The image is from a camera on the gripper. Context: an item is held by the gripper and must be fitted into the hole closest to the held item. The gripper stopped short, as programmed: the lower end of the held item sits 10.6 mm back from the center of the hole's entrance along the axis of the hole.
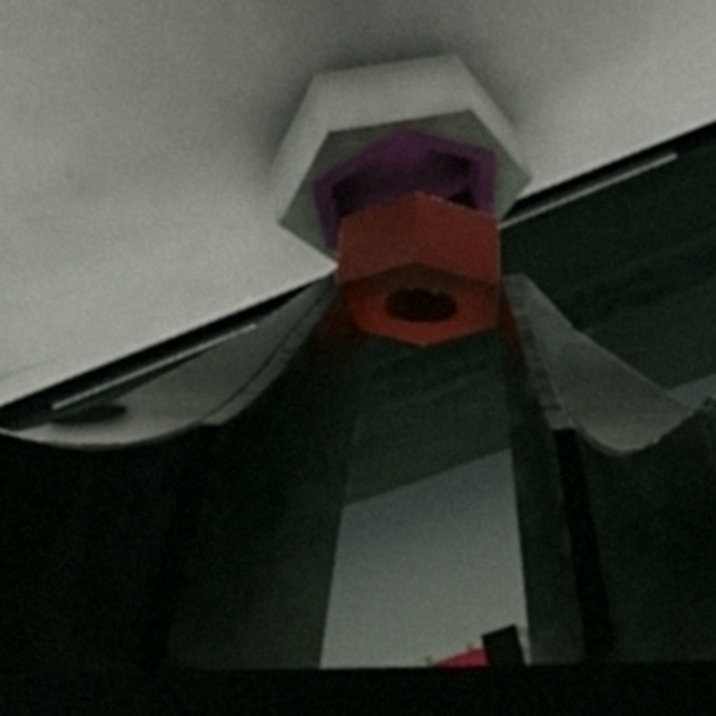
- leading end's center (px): [422, 241]
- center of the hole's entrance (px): [408, 202]
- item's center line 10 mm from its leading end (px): [420, 288]
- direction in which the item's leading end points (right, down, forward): [0.00, -0.85, 0.52]
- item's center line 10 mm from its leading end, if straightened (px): [432, 284]
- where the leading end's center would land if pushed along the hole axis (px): [411, 199]
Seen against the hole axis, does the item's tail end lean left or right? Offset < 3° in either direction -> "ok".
left
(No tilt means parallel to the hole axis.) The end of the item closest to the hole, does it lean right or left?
It leans right.
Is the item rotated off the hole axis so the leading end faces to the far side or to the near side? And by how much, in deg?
near side, 4°
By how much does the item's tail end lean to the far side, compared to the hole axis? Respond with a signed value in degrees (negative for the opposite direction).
4
